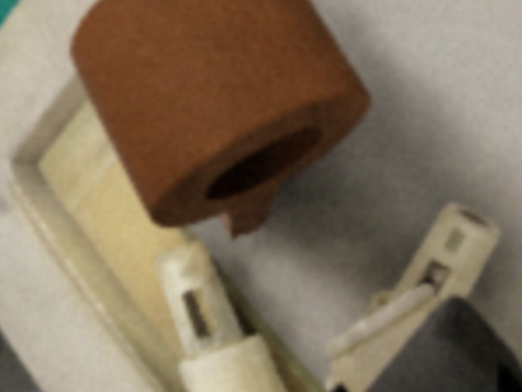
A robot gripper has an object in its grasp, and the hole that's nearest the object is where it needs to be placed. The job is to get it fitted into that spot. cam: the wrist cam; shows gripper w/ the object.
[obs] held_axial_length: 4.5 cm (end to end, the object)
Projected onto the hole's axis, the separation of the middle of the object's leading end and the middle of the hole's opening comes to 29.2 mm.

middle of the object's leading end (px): (374, 313)
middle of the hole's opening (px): (264, 164)
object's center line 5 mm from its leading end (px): (392, 340)
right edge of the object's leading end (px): (427, 280)
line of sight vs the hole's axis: 77 degrees
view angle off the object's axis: 89 degrees
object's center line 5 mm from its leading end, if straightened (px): (392, 340)
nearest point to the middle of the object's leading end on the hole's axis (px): (361, 321)
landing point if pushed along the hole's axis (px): (274, 152)
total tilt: 0 degrees
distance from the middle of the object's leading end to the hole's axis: 4.2 mm
